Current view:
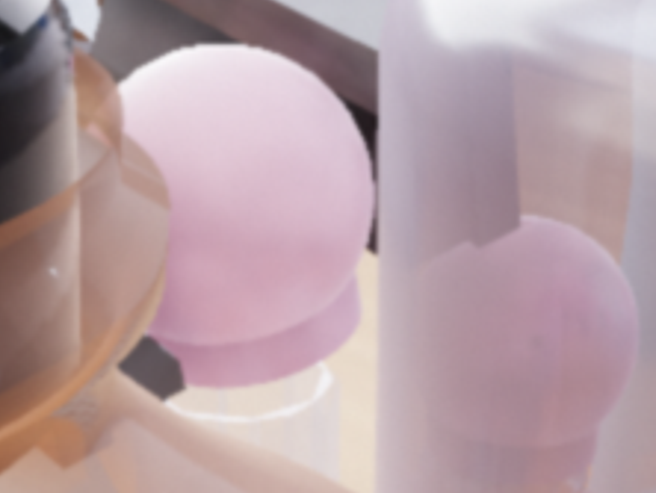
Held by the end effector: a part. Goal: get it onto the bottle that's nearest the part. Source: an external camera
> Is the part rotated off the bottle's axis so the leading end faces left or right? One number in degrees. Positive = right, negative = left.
12
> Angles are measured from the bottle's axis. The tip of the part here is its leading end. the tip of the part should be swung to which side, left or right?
left
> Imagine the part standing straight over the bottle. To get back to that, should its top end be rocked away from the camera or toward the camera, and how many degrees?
Away from the camera, 6 degrees.
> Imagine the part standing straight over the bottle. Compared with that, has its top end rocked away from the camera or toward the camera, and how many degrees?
Toward the camera, 6 degrees.
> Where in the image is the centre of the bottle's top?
(235, 377)
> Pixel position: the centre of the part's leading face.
(255, 328)
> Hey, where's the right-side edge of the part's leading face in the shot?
(362, 307)
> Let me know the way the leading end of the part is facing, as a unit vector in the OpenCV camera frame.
[0.22, 0.82, 0.53]
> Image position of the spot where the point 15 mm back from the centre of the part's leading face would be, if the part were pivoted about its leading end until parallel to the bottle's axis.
(254, 166)
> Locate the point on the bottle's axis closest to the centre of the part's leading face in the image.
(235, 334)
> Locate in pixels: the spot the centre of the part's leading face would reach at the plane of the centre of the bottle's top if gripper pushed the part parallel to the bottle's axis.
(255, 371)
